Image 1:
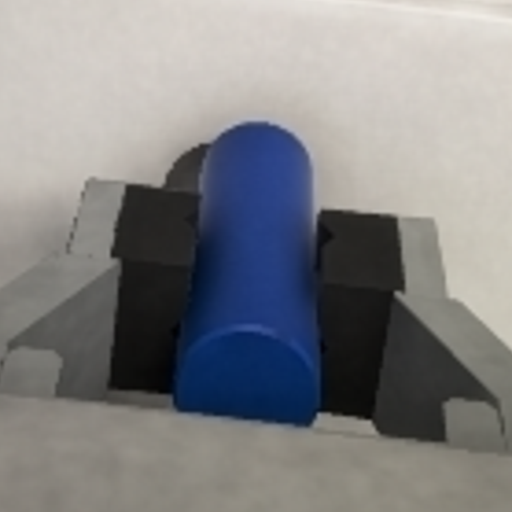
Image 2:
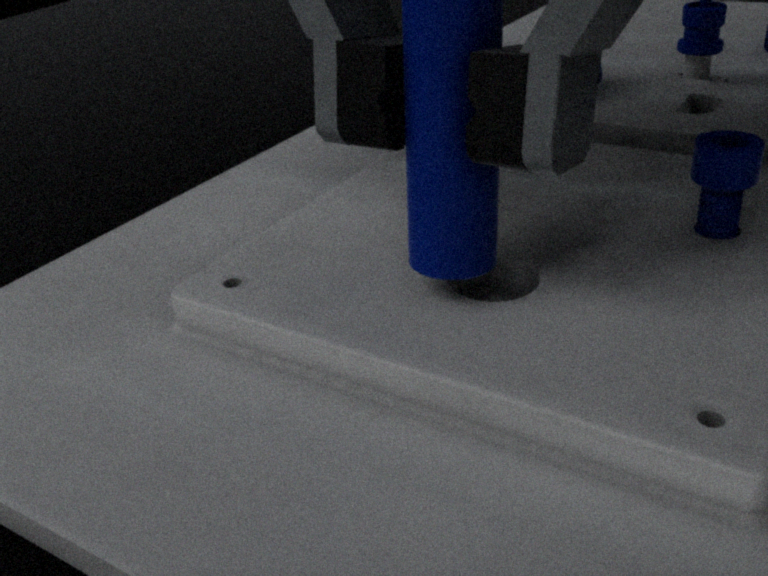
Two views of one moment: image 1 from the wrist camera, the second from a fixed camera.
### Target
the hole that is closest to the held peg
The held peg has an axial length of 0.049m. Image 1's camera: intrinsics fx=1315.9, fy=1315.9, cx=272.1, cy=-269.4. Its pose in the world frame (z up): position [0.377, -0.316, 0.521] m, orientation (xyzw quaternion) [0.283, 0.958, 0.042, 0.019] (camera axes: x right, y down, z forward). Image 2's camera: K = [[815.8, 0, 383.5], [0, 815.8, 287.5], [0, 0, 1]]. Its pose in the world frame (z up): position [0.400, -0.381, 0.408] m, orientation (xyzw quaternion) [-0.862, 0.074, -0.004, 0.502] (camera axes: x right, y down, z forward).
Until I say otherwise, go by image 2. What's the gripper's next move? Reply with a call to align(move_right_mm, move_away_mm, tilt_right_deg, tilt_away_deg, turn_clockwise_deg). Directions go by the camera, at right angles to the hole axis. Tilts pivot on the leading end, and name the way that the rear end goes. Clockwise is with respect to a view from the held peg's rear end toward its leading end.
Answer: align(7.6, 4.2, -1, -4, 0)
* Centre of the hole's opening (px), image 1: (220, 198)
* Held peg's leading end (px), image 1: (257, 172)
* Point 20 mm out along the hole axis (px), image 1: (212, 265)
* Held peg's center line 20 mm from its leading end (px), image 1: (253, 248)
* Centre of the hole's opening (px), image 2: (493, 277)
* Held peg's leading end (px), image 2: (452, 262)
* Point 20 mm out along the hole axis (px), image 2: (493, 179)
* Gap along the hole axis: 5.7 mm
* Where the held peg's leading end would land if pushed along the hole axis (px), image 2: (453, 289)
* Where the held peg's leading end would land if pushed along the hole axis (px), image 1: (258, 156)

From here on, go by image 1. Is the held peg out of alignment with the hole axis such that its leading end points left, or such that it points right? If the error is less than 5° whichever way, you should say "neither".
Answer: neither
